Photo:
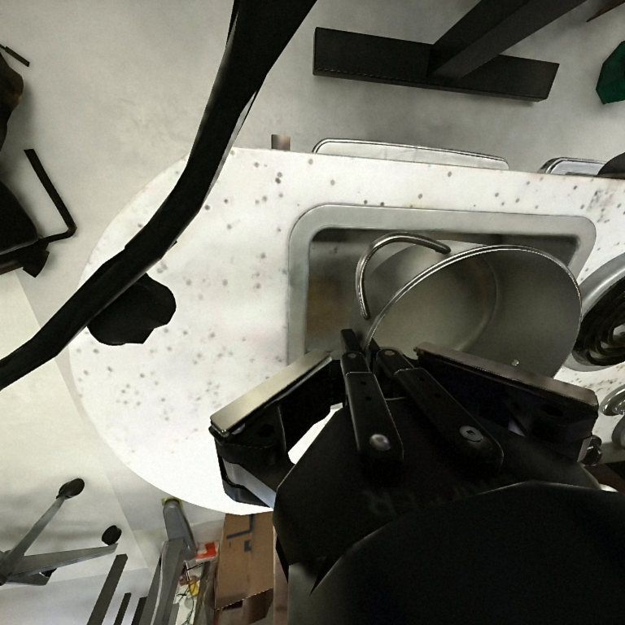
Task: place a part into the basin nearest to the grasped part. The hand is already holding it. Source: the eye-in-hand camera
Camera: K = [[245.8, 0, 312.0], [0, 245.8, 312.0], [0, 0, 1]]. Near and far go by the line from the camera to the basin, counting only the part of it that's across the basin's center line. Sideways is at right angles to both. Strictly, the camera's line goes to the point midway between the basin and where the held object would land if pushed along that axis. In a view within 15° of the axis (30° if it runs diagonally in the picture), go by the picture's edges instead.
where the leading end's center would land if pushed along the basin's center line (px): [413, 308]
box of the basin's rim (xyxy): [302, 226, 585, 402]
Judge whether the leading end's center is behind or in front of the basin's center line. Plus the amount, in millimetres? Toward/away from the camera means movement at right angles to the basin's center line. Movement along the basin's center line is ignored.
in front, 28.7 mm
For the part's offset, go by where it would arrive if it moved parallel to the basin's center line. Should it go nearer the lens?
No
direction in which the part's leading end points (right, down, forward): [-0.09, -0.43, 0.90]
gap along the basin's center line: 8.5 mm
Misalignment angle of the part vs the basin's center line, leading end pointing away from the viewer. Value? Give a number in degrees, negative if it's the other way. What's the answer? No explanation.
+3.1
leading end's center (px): [418, 313]
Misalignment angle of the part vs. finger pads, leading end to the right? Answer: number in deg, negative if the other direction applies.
-2.4
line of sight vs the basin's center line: 44.7°
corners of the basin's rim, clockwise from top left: [310, 226], [585, 236], [507, 387], [302, 402]
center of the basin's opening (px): [432, 326]
